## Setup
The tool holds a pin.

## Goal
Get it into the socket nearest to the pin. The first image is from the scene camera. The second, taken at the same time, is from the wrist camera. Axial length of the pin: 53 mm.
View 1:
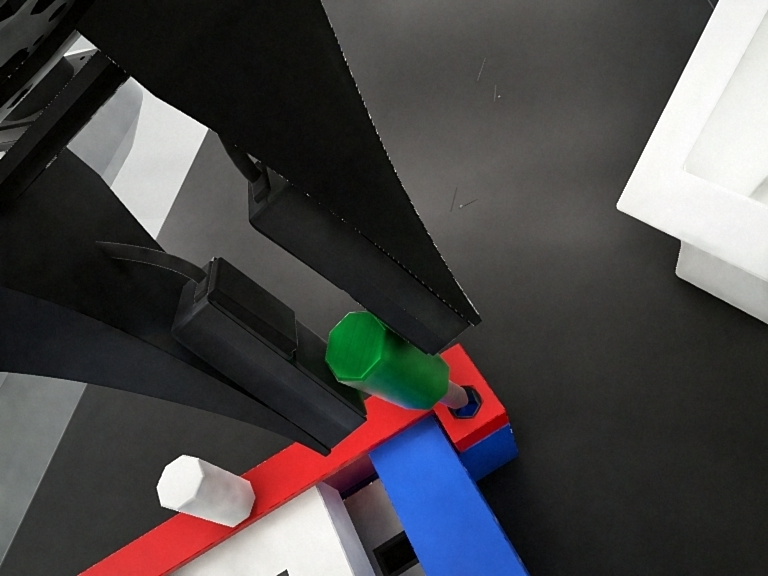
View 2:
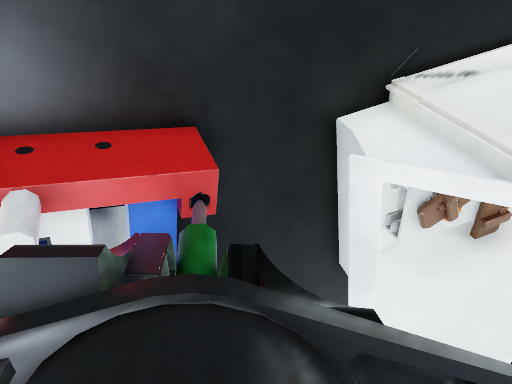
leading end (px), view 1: (463, 401)
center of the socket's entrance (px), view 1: (463, 402)
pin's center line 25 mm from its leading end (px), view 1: (420, 379)
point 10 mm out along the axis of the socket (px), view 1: (457, 388)
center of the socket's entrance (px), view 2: (199, 202)
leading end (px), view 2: (199, 202)
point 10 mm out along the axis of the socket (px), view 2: (205, 215)
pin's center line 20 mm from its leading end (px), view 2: (198, 230)
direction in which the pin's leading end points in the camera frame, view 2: [-0.09, -0.54, 0.83]
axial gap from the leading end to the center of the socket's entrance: 0.3 mm
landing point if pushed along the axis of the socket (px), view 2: (199, 201)
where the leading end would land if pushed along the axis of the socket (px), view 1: (463, 401)
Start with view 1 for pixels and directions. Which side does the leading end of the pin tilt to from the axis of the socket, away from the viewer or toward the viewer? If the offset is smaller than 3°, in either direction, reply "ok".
ok
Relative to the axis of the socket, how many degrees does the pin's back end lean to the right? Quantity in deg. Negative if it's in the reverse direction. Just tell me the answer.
-16
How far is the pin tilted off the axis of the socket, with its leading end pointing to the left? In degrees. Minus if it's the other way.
-16
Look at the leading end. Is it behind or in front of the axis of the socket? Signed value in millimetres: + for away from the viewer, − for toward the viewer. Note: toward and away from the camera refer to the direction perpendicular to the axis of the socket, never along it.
0.2
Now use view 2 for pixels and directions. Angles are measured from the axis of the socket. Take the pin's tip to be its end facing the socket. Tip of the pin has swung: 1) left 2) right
2
